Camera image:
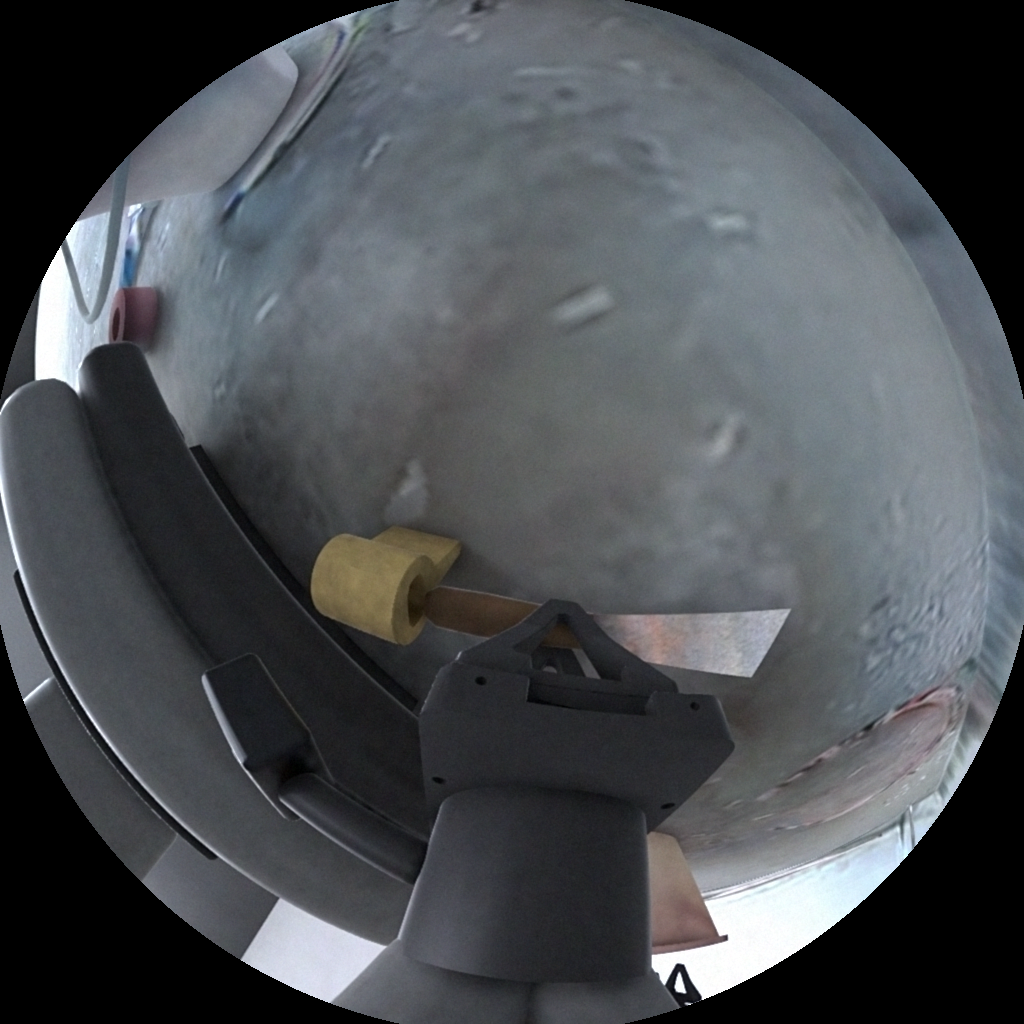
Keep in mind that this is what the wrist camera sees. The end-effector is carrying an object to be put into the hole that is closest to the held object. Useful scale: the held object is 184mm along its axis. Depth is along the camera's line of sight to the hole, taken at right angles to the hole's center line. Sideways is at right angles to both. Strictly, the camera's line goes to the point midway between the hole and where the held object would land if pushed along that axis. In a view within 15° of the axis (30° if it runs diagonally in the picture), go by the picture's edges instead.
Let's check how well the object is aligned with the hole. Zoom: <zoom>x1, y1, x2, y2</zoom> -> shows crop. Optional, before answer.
<zoom>350, 500, 540, 690</zoom>
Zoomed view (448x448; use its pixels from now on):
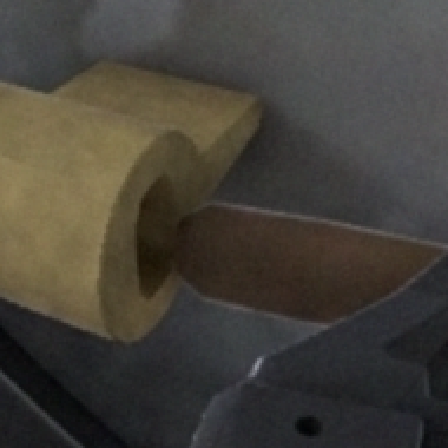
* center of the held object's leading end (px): [181, 246]
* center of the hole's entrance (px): [156, 238]
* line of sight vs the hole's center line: 67.4 degrees
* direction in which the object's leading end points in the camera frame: [-0.98, -0.15, 0.10]
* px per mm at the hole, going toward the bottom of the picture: 5.1
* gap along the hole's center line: 0.8 mm
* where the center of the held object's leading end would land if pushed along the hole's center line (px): [178, 245]
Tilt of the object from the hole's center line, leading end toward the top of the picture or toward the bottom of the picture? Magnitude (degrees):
down, 4.2 degrees
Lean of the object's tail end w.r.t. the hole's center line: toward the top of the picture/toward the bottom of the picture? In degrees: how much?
up, 4.2 degrees
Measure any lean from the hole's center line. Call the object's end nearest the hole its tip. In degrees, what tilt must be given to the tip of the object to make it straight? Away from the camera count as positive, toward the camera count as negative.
+4.4°
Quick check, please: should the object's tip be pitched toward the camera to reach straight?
No
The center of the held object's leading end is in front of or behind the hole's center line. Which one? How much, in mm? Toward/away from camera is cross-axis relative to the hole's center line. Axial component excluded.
behind, 12.2 mm
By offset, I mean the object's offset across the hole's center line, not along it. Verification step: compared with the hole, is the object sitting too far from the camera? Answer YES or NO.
YES
